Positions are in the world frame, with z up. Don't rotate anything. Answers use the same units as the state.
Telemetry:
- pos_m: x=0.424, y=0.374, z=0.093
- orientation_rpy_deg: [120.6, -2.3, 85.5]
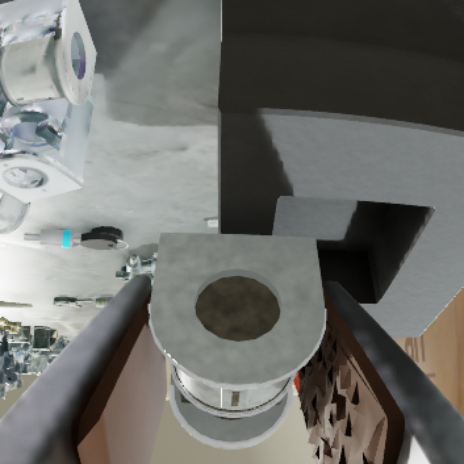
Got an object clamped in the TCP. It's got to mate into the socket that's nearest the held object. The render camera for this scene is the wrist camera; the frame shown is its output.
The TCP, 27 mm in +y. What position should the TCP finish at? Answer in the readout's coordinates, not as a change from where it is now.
x=0.424, y=0.401, z=0.093

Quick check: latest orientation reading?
[120.6, -2.3, 85.5]
